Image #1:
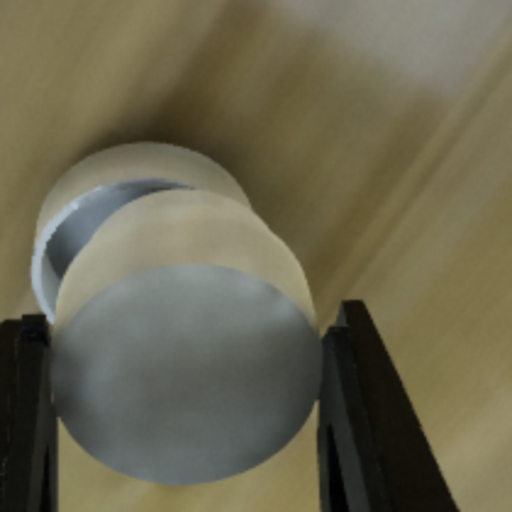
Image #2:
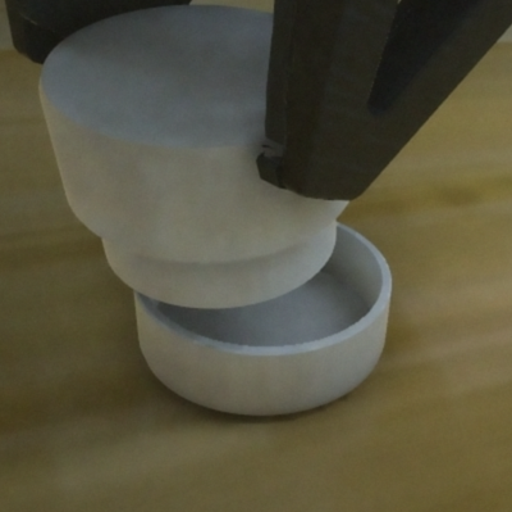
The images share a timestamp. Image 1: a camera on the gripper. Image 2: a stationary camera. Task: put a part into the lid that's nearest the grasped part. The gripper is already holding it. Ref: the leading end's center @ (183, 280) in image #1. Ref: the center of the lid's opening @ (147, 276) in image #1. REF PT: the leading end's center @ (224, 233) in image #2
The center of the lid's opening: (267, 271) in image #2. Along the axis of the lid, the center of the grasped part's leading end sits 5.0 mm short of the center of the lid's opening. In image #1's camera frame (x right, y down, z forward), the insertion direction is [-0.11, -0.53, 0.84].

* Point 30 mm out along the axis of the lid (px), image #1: (149, 423)
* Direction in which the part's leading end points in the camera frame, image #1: [-0.11, -0.43, 0.89]
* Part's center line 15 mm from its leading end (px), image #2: (212, 133)
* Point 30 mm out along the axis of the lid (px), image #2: (270, 58)
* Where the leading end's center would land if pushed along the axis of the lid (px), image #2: (224, 264)
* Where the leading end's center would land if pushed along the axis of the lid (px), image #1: (181, 259)
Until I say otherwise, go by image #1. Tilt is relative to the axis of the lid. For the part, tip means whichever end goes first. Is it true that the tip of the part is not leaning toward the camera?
Yes
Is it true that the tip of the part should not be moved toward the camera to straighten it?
No
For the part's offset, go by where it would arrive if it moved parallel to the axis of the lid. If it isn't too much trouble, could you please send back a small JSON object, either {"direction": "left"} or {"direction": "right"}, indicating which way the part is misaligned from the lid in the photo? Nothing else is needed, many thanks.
{"direction": "right"}
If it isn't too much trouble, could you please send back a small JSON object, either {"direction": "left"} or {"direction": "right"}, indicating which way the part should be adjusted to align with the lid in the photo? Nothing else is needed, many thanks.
{"direction": "left"}
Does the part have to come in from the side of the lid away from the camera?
No
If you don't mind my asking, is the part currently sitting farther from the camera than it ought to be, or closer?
closer
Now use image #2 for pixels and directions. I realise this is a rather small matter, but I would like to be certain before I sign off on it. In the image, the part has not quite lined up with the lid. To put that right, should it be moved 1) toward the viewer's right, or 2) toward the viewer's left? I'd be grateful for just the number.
1
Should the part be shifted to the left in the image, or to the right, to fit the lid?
It should be shifted to the right.
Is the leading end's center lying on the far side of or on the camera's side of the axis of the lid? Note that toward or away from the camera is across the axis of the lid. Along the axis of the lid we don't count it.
Far side
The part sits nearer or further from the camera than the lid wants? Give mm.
Further, 2 mm.
